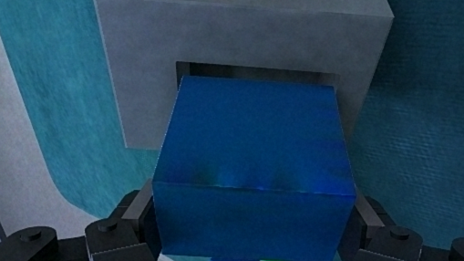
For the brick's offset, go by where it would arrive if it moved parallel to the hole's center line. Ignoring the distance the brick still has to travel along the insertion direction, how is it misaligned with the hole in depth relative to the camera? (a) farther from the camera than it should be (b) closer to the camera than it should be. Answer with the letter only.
a
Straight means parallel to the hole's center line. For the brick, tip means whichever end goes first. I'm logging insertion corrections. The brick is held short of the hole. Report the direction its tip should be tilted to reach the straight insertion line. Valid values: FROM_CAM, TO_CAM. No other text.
TO_CAM
